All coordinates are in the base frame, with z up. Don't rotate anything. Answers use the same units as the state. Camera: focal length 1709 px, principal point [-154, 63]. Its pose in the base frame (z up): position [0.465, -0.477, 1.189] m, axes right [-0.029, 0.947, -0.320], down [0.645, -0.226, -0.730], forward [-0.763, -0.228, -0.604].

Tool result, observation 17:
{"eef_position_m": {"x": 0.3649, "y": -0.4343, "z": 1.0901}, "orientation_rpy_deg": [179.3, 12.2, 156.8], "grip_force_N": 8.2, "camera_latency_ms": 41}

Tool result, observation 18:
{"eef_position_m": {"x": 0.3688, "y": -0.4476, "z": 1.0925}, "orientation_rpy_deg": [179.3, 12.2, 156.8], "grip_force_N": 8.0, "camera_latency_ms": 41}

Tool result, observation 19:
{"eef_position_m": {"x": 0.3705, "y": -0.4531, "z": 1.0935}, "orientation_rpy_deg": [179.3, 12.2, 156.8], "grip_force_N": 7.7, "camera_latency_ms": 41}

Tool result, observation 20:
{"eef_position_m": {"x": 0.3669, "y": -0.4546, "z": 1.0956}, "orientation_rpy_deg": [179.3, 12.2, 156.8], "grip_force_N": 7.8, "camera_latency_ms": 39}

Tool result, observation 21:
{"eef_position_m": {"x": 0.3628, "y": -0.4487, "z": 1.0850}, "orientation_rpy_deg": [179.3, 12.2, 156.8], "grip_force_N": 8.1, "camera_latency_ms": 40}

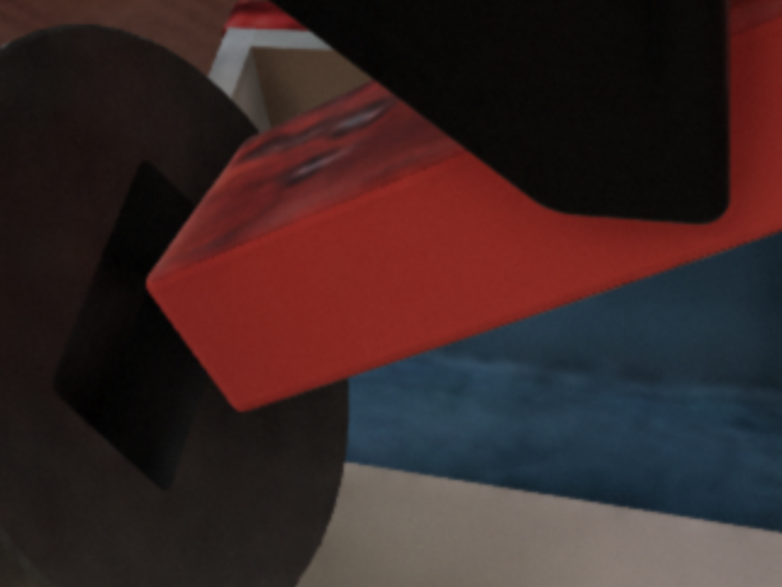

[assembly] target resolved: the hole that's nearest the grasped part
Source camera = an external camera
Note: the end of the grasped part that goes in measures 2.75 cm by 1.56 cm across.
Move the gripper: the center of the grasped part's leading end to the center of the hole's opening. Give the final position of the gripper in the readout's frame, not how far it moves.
{"x": 0.3659, "y": -0.4572, "z": 1.0841}

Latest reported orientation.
[179.3, 12.2, 156.8]
